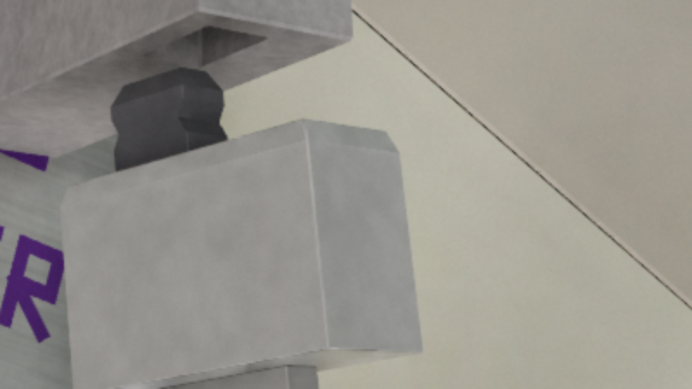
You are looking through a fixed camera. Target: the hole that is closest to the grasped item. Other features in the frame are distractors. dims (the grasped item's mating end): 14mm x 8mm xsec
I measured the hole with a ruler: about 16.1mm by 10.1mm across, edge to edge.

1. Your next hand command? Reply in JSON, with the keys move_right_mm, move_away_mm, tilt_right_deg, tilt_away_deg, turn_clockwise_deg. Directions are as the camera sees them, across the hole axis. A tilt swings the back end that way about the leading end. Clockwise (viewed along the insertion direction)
{"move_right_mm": 5.4, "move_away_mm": -1.8, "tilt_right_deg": -4, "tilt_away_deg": -2, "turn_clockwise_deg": -11}

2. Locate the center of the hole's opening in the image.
[204, 47]

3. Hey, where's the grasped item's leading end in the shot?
[164, 77]

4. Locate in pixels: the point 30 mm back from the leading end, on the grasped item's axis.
[184, 300]

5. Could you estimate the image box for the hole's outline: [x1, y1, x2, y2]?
[139, 25, 270, 67]

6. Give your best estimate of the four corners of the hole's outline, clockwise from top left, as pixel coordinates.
[139, 56], [207, 25], [270, 38], [200, 67]

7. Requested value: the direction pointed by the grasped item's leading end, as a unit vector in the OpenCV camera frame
[-0.08, -0.96, 0.27]

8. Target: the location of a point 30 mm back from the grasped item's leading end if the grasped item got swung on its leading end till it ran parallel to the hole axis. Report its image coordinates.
[166, 299]

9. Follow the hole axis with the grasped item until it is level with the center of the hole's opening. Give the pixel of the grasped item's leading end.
[164, 51]
